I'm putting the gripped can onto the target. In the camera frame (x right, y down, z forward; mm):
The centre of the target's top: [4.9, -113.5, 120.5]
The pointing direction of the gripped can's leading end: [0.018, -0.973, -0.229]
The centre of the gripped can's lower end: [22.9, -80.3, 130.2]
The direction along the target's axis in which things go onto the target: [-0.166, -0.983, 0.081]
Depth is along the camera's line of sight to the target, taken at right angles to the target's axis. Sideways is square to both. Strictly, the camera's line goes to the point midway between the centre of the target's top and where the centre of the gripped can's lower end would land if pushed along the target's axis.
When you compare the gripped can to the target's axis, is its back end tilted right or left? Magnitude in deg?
Left, 14°
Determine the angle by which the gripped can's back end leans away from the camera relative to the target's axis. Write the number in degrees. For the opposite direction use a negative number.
15
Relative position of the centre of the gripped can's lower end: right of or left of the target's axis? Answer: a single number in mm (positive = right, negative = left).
9
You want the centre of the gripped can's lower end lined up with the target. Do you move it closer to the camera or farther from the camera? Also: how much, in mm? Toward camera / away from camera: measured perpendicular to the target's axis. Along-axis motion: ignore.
Closer, 15 mm
